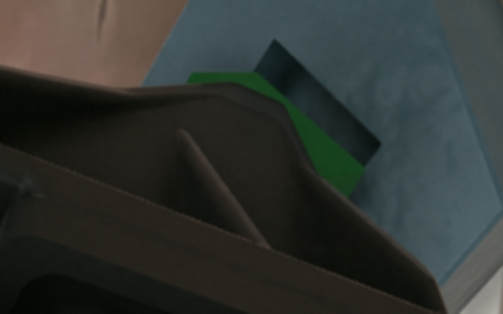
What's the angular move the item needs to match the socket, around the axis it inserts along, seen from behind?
5 degrees clockwise
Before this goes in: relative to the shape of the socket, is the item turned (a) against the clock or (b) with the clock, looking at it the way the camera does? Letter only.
a
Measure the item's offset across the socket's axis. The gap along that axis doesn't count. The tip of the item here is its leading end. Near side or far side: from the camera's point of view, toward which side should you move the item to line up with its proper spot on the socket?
Far side
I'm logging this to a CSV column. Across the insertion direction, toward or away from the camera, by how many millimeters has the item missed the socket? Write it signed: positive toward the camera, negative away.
0.8
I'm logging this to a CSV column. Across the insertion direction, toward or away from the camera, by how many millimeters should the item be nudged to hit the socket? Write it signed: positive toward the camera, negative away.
-0.8
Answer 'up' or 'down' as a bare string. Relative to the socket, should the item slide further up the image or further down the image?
up
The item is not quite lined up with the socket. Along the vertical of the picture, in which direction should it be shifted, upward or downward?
Upward
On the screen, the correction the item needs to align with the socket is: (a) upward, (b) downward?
(a) upward
